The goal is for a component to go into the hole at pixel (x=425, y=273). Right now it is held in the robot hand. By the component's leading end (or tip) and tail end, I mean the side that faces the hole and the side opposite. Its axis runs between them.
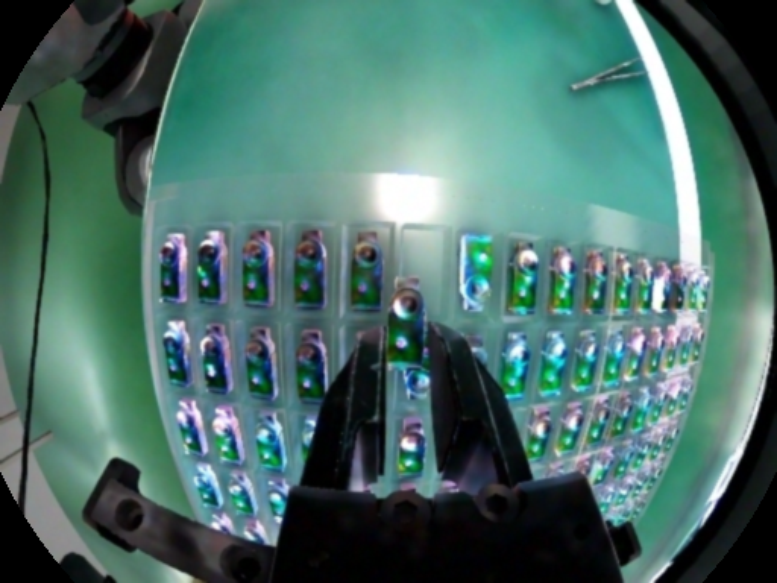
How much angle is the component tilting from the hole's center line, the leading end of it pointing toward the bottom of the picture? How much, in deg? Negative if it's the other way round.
4

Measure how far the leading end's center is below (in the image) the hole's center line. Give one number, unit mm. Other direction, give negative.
17.5

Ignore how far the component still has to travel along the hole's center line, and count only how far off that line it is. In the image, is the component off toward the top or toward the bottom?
Bottom

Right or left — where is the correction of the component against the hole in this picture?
Right

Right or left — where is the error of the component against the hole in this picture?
Left

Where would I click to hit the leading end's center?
[405, 321]

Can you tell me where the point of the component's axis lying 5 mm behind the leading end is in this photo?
[406, 323]

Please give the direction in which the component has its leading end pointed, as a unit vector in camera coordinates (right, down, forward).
[0.00, -0.01, 1.00]

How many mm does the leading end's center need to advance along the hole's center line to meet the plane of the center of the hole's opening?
Unclear from nearly end-on: roughly 4 to 17 mm. A look from the side would settle it.

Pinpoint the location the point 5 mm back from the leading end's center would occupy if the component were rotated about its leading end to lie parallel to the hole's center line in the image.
[407, 324]

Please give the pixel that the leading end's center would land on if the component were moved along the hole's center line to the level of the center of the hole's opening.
[401, 315]
